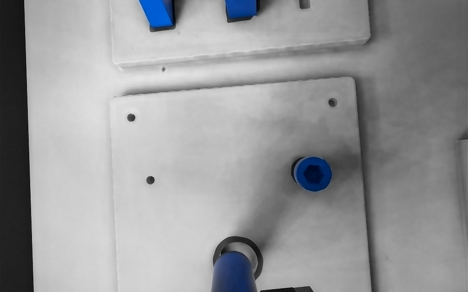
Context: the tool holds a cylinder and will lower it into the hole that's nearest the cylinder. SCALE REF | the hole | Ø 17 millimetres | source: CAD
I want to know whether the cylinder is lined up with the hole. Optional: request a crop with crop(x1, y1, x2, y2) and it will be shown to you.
crop(180, 192, 280, 292)
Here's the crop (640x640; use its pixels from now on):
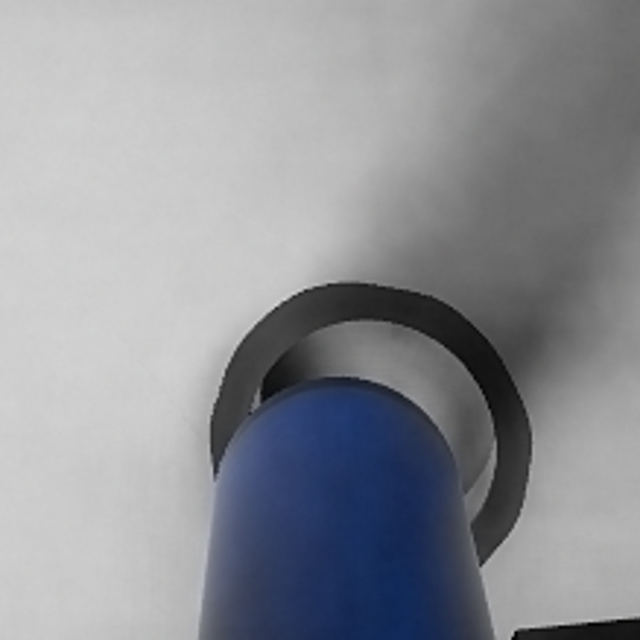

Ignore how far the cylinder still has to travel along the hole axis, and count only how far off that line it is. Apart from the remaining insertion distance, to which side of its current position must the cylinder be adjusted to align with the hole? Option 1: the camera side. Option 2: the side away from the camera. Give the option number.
1

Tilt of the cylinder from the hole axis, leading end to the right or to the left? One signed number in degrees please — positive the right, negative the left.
-6.8

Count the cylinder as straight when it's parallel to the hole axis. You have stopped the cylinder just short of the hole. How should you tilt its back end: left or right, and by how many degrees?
Left, 6.8°
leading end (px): (337, 498)
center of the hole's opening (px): (370, 447)
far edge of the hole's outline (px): (342, 571)
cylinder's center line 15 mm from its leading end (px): (343, 610)
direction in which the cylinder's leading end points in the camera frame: [-0.03, 0.03, 1.00]
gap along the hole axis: 7.4 mm
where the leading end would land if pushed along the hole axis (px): (348, 453)
